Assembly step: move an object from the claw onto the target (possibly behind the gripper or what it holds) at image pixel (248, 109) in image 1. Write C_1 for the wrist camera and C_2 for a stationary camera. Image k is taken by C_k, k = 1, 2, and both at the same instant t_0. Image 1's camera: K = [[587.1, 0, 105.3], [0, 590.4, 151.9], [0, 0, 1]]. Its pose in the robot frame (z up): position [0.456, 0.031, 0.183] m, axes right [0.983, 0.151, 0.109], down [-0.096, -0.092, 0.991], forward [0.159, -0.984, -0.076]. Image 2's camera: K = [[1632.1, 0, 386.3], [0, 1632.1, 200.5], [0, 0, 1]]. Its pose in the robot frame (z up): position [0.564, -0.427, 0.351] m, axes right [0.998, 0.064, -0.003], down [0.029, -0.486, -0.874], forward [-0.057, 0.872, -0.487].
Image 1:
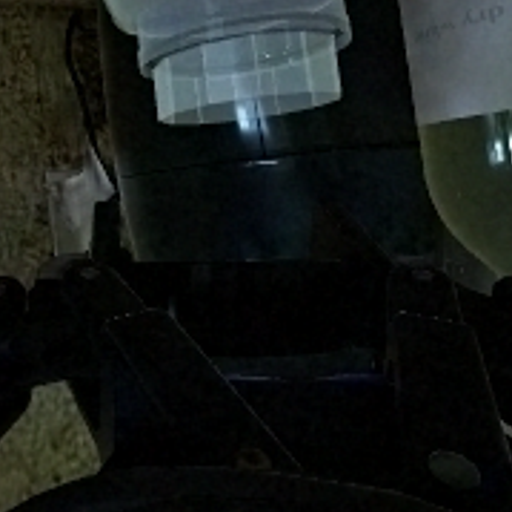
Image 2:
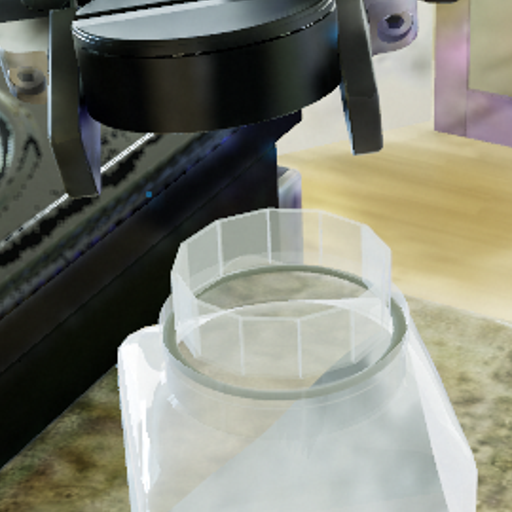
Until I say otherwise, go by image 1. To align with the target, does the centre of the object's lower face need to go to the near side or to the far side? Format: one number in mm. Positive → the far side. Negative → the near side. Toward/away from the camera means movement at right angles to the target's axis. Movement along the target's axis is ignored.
+10.3
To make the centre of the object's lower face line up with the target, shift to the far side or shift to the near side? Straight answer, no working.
Far side
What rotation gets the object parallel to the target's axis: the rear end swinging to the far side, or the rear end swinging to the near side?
Far side
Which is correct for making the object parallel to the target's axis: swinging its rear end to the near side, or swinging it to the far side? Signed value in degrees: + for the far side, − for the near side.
+8
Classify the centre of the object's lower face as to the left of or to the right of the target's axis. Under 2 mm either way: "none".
Left
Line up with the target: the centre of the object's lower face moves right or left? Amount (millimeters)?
Right, 10.5 mm
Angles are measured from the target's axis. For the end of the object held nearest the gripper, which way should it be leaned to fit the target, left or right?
right
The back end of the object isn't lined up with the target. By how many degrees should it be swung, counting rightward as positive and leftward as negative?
+4°
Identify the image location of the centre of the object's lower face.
(226, 262)
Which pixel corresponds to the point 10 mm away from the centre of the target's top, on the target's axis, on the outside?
(253, 146)
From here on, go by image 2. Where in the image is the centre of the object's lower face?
(216, 89)
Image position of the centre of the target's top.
(282, 261)
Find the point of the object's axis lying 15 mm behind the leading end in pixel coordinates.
(205, 21)
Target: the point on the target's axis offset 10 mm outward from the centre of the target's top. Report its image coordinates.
(280, 222)
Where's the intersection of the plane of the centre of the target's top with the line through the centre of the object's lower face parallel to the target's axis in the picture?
(225, 246)
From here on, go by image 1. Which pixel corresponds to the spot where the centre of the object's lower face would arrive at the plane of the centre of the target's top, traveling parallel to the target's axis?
(207, 110)
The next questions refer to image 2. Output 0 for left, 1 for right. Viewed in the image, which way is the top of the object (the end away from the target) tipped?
0
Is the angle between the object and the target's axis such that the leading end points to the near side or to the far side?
Near side
